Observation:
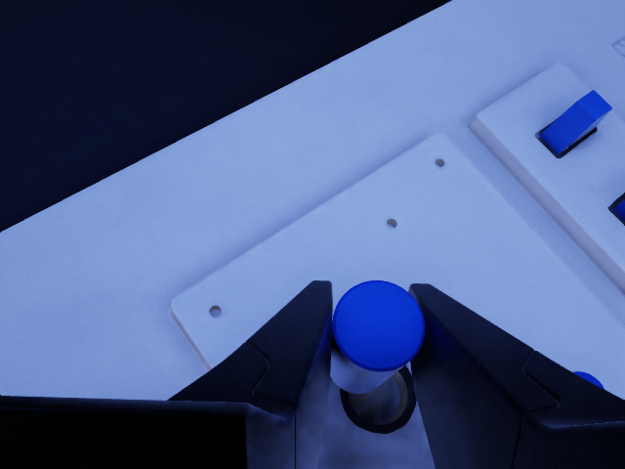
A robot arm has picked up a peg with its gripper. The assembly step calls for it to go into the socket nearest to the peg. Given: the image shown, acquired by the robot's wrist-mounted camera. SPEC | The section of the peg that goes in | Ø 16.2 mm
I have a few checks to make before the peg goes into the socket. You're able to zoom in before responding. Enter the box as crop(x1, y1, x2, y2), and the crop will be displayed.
crop(240, 209, 500, 469)
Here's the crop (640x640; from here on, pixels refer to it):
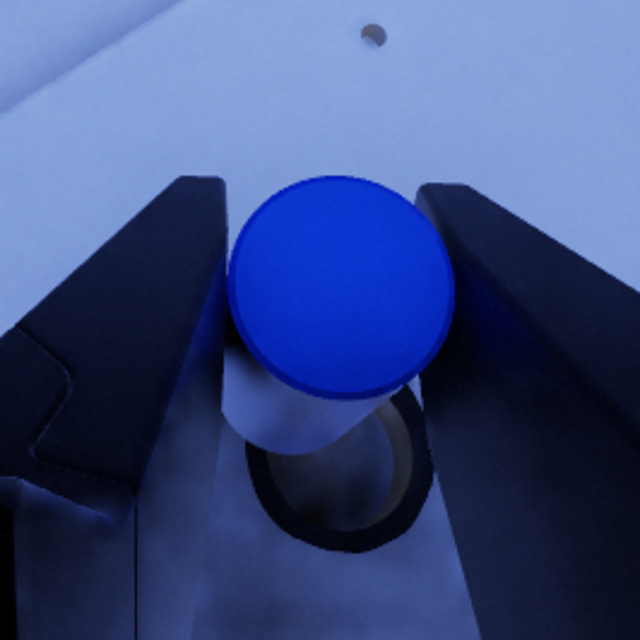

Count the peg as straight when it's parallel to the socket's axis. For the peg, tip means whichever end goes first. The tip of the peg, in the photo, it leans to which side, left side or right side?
right

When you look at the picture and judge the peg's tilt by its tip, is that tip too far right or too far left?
The tip is too far right.

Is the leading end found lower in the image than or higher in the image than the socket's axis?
Higher

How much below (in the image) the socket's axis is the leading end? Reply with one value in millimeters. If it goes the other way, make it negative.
-6.2

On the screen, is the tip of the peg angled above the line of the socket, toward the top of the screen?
Yes
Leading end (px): (289, 376)
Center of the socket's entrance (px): (341, 450)
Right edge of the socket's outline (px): (415, 451)
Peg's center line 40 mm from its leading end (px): (326, 306)
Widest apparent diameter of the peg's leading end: 156 px
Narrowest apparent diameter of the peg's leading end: 150 px
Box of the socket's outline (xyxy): [266, 373, 414, 529]
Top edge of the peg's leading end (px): (286, 300)
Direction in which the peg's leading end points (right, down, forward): [0.01, 0.36, 0.93]
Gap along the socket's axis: 10.2 mm
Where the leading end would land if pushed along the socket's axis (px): (269, 392)
